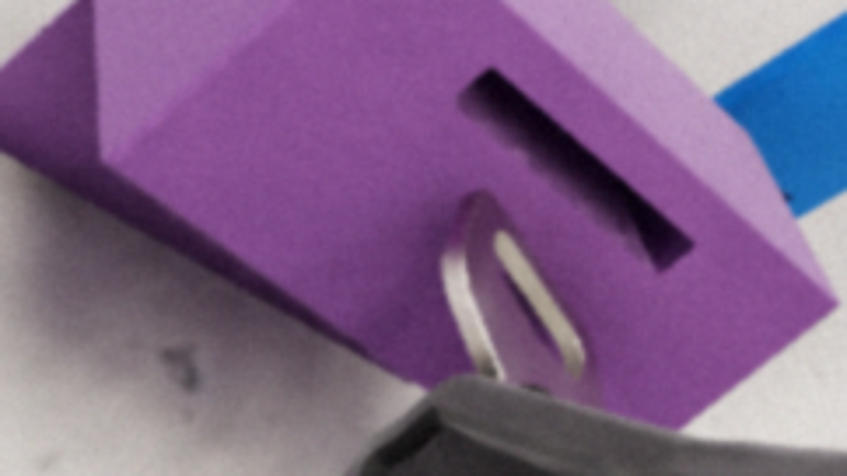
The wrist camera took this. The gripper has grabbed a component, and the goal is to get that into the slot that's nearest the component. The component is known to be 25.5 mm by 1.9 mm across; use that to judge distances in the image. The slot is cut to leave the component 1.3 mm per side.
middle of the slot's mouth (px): (578,176)
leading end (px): (532,266)
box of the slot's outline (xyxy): [449, 65, 697, 276]
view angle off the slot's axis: 39°
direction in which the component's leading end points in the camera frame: [0.02, -0.56, 0.83]
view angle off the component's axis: 40°
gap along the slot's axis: 1 mm
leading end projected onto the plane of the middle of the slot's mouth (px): (529,257)

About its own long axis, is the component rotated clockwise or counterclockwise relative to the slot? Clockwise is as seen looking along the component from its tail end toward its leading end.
clockwise

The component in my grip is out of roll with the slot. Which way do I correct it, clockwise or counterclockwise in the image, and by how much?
Counterclockwise, by 12°.

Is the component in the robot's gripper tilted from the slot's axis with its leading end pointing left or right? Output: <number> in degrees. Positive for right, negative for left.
+13

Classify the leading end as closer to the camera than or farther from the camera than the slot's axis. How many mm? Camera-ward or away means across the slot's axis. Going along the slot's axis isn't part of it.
6 mm farther
